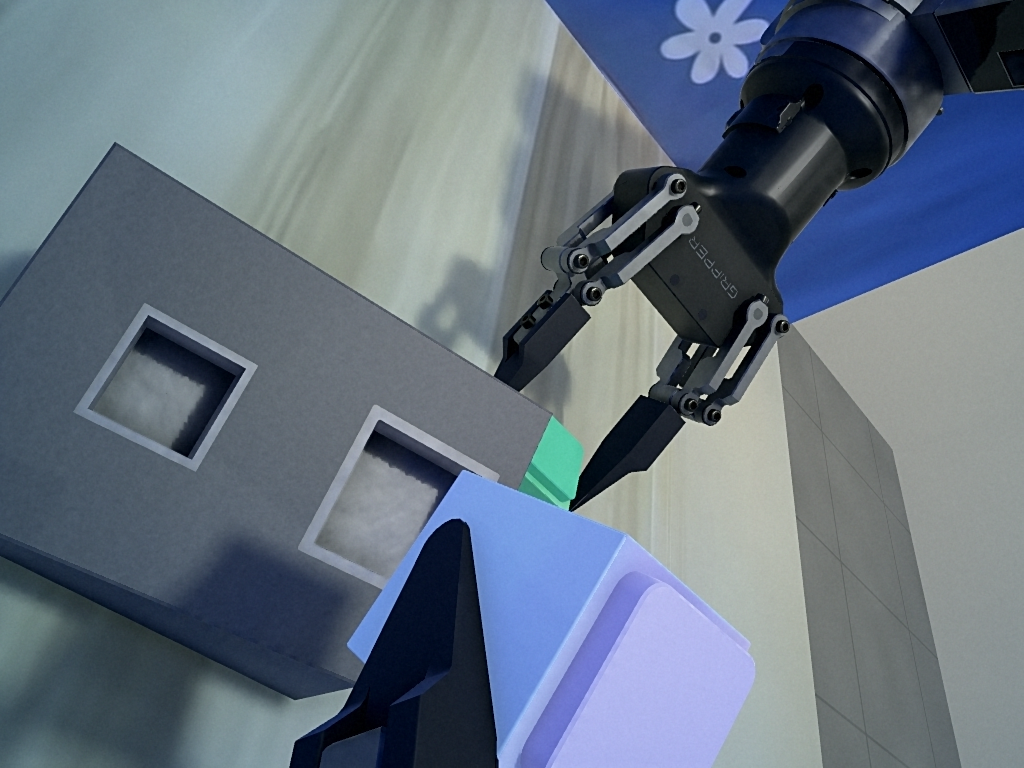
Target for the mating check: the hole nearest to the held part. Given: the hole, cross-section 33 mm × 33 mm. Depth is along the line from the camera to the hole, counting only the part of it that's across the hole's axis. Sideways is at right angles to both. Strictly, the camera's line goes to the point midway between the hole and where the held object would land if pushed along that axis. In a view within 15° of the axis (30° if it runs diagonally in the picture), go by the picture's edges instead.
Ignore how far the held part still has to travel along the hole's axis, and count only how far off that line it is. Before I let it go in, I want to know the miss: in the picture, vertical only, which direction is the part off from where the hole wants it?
Down
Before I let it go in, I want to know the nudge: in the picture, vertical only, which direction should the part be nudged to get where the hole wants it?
Up
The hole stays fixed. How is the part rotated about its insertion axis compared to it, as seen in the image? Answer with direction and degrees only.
clockwise 6 degrees
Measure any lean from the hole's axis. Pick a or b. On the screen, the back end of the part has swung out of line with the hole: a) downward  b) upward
a
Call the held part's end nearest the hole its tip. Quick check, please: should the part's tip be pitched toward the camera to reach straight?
No
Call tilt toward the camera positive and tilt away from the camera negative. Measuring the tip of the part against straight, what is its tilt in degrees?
+12°
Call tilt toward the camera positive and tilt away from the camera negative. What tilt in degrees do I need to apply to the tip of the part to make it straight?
-12°
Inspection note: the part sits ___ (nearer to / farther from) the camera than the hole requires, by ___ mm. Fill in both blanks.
Nearer to, 6.4 mm
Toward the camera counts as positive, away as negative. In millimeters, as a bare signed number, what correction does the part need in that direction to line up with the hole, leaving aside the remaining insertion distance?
-6.4
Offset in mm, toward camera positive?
6.4 mm
